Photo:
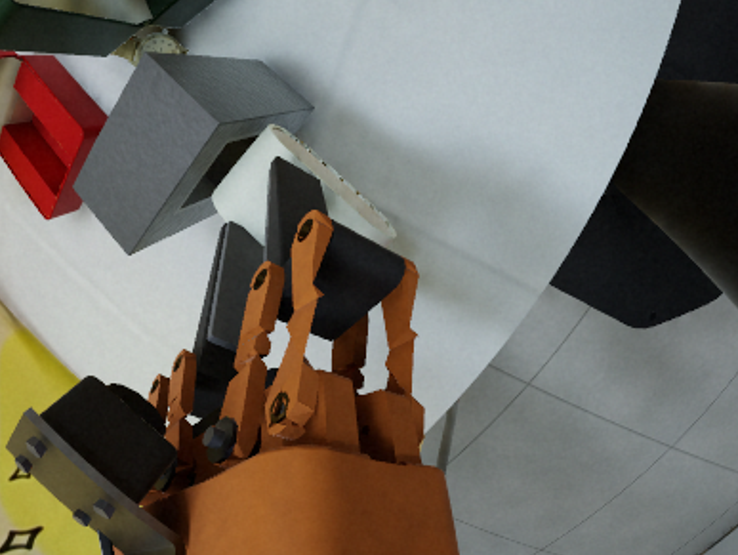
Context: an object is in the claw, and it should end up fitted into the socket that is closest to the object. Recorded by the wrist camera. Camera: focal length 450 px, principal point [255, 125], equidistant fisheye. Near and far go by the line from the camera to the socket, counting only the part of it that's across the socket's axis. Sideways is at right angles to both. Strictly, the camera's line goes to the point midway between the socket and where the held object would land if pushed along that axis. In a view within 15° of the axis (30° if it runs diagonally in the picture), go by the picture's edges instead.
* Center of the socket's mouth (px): [223, 170]
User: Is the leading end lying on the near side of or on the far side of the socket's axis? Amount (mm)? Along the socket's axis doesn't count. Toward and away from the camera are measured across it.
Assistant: Hard to tell from this view: probably between 18.0 mm to the near side and 3.0 mm to the near side. A closer look or another angle would help.
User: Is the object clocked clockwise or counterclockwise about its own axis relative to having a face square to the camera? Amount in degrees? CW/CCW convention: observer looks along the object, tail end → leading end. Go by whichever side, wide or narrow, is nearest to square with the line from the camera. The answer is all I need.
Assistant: Counterclockwise, 16°
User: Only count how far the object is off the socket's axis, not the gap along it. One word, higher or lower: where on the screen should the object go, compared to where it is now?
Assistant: lower
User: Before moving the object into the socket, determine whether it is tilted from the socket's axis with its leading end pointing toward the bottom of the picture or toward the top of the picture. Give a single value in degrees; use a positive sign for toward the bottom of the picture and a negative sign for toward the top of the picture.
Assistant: 1
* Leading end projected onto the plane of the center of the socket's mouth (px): [235, 150]
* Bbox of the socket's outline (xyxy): [178, 133, 266, 210]
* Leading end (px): [243, 157]
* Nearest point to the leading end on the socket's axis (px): [231, 177]
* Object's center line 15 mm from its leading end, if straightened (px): [266, 179]
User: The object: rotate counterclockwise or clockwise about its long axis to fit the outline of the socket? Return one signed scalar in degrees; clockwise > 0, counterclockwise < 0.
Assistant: -9
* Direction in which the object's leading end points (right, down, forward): [-0.71, -0.64, 0.28]
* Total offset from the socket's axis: 14.9 mm
